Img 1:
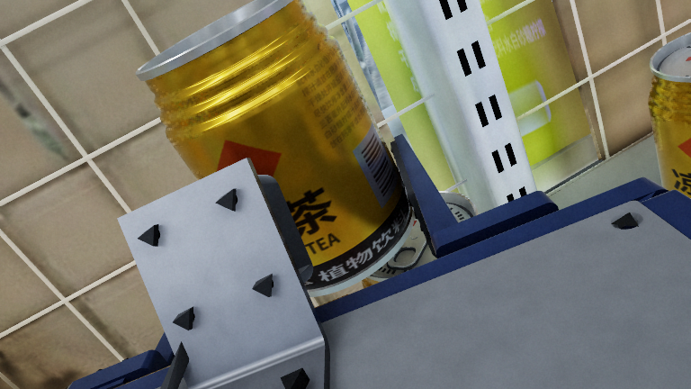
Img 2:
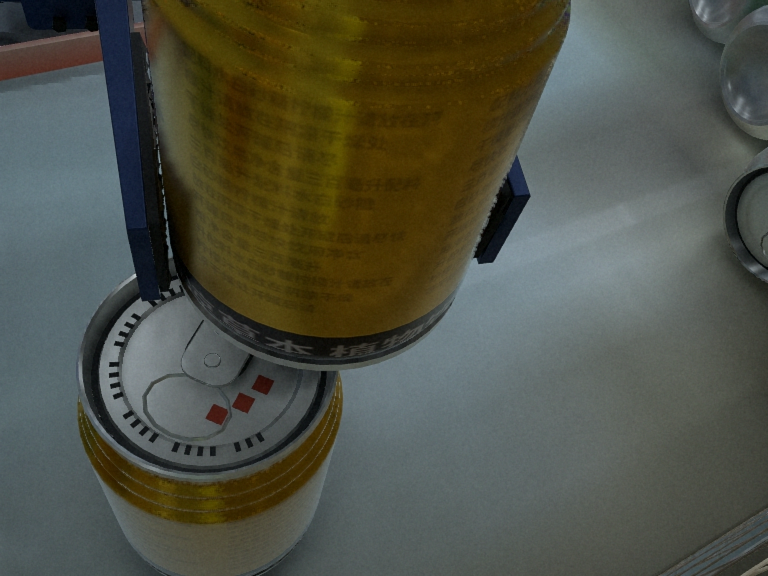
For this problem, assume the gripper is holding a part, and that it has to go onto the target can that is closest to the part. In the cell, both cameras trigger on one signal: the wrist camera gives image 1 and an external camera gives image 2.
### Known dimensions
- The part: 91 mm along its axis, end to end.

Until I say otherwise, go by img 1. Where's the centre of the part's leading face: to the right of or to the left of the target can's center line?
left
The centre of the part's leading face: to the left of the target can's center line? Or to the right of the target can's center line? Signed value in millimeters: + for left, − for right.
+28
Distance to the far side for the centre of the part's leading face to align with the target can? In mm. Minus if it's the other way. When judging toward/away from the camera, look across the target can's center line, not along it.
+10
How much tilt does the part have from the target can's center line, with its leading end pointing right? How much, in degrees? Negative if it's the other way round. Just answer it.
+0.6
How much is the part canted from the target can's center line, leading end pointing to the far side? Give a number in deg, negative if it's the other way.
+1.7
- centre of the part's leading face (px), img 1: (339, 236)
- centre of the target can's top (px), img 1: (411, 230)
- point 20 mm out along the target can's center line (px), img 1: (394, 194)
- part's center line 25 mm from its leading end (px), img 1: (311, 188)
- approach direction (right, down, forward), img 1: [0.42, 0.80, 0.43]
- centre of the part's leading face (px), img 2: (321, 244)
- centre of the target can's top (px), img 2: (211, 353)
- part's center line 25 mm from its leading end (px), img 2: (332, 167)
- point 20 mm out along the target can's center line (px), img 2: (208, 307)
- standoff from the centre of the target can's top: 19 mm
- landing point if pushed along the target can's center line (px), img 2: (314, 290)
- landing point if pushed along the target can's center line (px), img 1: (359, 271)
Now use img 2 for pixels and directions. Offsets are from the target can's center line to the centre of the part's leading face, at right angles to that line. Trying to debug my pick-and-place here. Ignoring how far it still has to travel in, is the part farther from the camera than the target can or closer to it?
Farther
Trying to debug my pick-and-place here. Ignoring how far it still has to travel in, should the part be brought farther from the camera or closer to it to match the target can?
Closer
